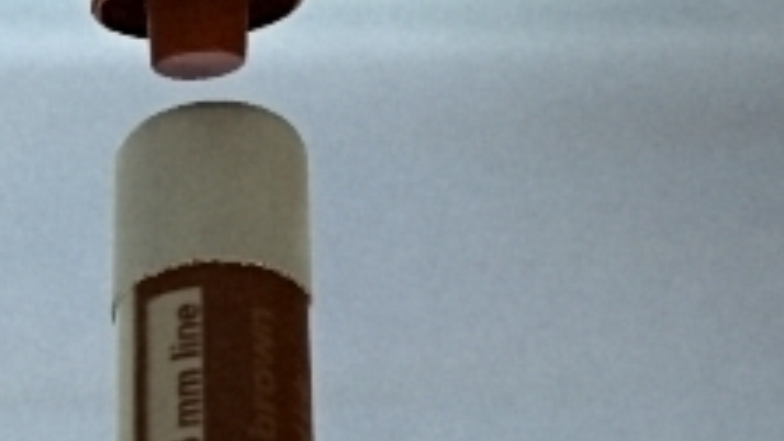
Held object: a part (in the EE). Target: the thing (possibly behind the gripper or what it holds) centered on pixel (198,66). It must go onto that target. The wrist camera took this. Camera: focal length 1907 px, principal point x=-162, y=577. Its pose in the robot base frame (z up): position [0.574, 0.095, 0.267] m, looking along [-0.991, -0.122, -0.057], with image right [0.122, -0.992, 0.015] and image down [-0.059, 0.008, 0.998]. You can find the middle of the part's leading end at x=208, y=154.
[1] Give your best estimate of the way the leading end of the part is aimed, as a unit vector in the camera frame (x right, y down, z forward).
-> [0.05, -0.92, 0.38]

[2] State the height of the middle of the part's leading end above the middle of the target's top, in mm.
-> 6 mm

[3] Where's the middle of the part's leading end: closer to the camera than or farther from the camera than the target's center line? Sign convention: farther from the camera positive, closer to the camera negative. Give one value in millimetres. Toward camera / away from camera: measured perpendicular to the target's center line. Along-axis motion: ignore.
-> 7

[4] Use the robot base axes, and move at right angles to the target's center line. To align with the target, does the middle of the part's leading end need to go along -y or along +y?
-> +y

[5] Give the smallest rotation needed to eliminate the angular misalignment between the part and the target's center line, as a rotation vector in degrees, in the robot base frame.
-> [6, -18, 0]

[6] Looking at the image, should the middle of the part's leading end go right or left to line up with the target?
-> Left

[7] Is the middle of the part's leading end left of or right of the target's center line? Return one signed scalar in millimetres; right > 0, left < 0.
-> 1

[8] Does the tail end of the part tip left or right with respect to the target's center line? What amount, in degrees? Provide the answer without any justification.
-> 0°

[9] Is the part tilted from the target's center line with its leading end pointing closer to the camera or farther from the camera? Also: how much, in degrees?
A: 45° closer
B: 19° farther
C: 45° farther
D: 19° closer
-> B

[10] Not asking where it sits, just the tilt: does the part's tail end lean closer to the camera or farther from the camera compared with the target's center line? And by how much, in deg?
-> Closer, 19°

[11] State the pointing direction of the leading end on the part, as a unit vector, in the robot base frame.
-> [-0.31, -0.11, -0.94]
